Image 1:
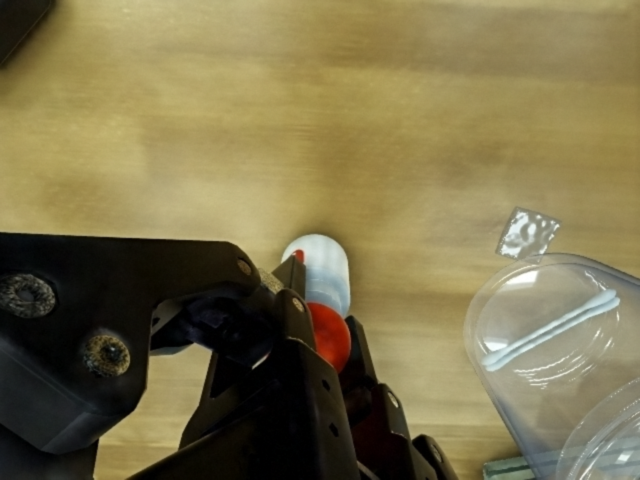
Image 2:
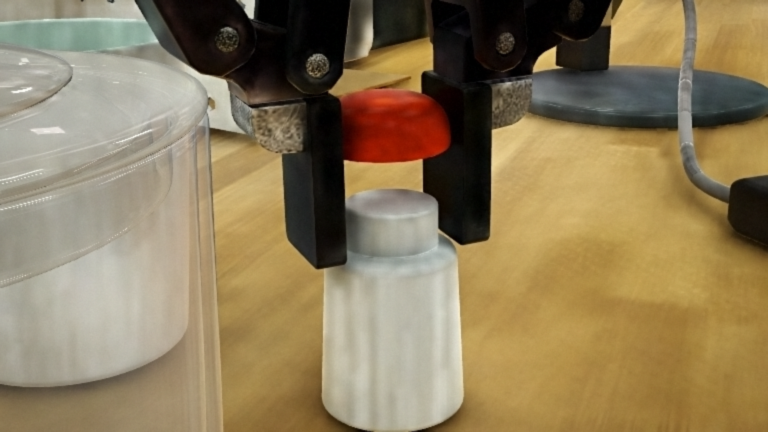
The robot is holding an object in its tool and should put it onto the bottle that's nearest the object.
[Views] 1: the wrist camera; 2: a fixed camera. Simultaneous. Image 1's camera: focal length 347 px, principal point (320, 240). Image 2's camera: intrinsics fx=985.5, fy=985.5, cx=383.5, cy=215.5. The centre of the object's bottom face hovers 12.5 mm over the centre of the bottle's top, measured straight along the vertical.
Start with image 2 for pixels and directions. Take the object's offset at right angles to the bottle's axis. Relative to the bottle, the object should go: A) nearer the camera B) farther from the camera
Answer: A
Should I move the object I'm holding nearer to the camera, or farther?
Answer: I should move it nearer.
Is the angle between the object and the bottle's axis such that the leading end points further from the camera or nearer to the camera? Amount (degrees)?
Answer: 1° further
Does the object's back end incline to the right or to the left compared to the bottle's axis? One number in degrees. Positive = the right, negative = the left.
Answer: -1
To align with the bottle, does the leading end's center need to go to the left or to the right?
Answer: Right
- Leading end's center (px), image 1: (307, 339)
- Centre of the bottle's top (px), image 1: (312, 316)
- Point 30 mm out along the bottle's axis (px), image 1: (311, 368)
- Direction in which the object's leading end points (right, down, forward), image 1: [-0.02, -0.32, 0.95]
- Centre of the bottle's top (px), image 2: (390, 201)
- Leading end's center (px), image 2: (385, 145)
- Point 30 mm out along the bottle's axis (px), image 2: (388, 70)
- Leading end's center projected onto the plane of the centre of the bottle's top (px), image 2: (385, 198)
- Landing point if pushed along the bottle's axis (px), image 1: (308, 319)
